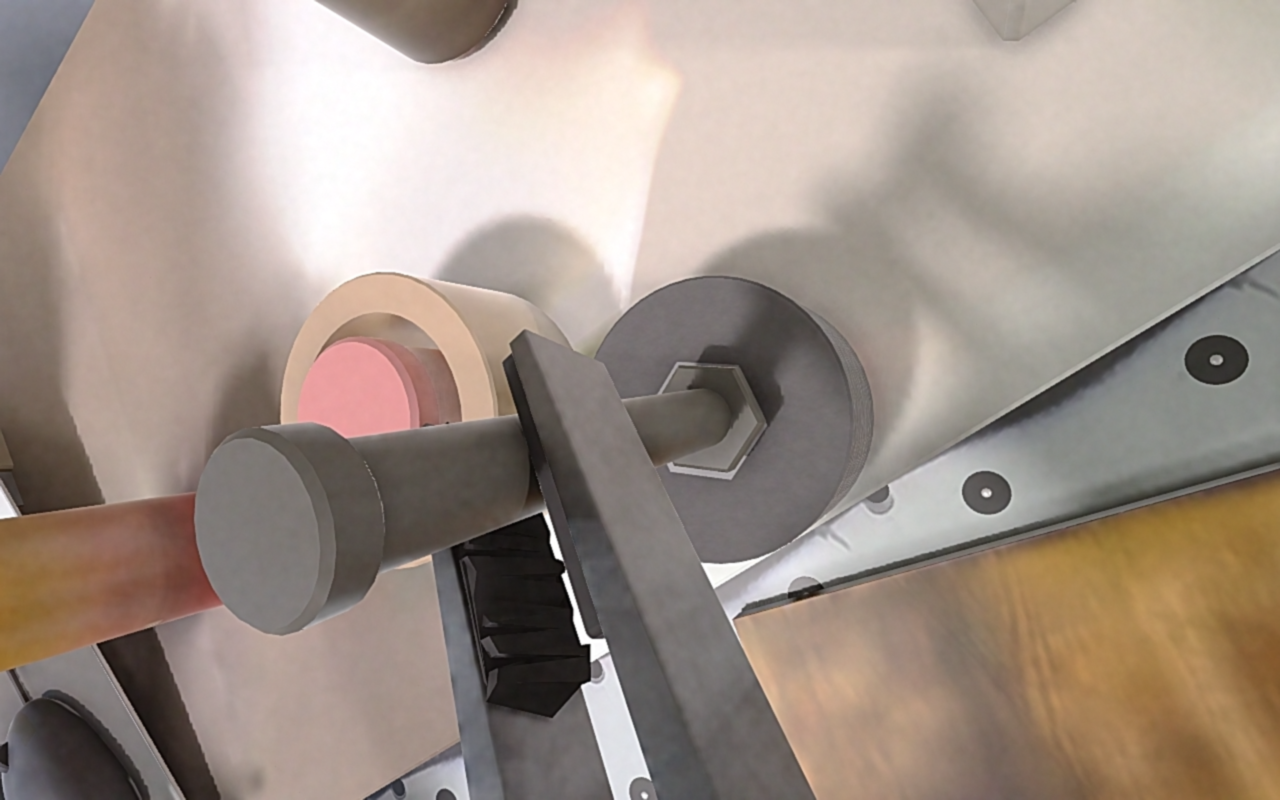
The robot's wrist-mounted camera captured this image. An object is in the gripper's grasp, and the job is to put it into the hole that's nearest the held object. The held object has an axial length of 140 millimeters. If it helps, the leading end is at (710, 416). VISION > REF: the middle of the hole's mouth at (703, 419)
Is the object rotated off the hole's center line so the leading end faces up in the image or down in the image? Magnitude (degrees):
3° up
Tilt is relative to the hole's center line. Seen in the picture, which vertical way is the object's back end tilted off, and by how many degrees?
Down, 3°
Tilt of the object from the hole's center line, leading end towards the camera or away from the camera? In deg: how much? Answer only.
1° away
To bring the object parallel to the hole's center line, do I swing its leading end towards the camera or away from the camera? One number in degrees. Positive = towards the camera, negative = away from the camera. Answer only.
1
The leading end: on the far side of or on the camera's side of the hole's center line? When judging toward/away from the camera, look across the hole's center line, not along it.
camera's side
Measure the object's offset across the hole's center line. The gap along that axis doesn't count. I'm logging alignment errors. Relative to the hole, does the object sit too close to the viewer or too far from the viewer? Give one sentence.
It sits too close to the viewer.
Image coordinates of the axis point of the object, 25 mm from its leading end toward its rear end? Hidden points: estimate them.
(679, 423)
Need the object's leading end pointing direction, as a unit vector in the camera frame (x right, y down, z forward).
[0.43, -0.05, 0.90]
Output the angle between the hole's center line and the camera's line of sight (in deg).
21
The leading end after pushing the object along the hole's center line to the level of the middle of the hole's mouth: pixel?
(718, 415)
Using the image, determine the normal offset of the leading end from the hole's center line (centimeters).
0.5
